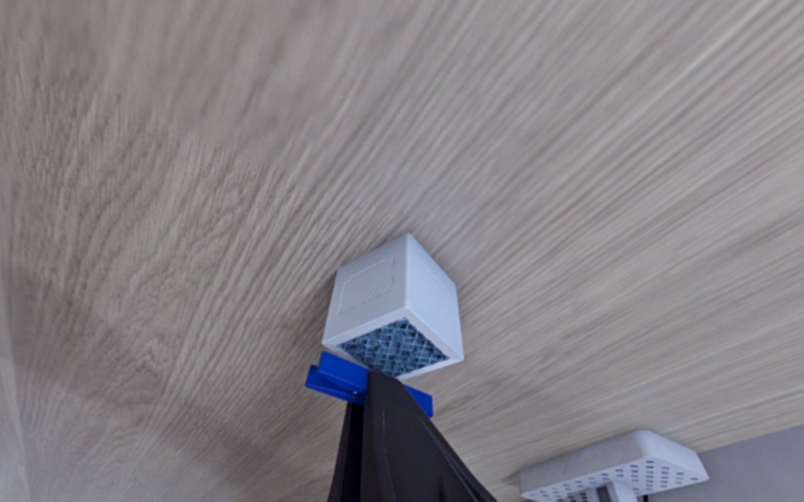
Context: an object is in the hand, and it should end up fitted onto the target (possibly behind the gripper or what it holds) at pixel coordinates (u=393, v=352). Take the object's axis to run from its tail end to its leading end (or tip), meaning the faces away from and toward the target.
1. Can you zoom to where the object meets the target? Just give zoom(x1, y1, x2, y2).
zoom(190, 142, 550, 502)
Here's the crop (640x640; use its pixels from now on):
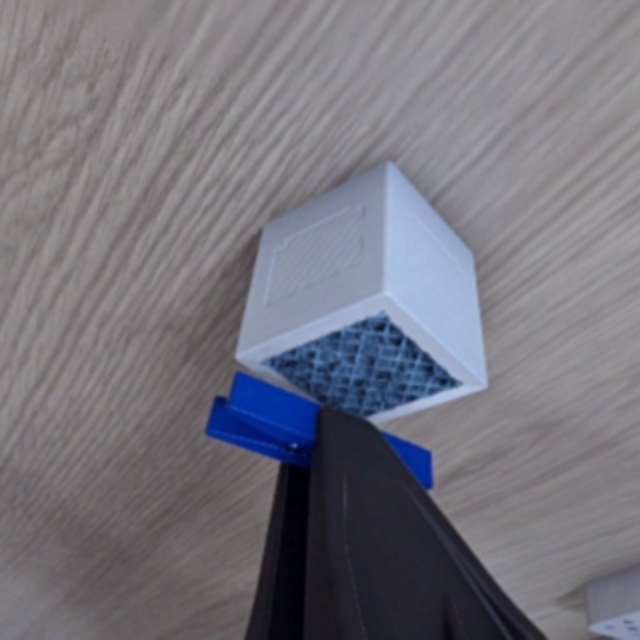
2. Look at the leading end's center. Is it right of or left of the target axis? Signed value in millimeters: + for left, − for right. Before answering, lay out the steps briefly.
Leading end at (328, 422), target at (363, 373)
Gap along the axis ≈ 11.6 mm
Pushed straight on, it lands at (333, 371)
Its miss has a component of 30.0 px left
Scale that way ≈ 4.76 px/mm
Offset = 30.0 / 4.76 = 6.3 mm
Final answer: 6.3
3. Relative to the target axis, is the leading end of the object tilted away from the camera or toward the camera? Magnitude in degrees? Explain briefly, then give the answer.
If it were straight, the object would be seen about 62° from end-on
It's seen about 58° from end-on
Its tail end leans 62 - 58 = 4° toward the camera, so its leading end points away from the camera
Final answer: away, 4°
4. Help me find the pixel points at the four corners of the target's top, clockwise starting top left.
(230, 357), (387, 290), (491, 388), (345, 436)
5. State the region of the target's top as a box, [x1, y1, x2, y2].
[230, 290, 491, 436]
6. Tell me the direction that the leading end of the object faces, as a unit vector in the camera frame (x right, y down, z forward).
[0.02, -0.61, 0.79]
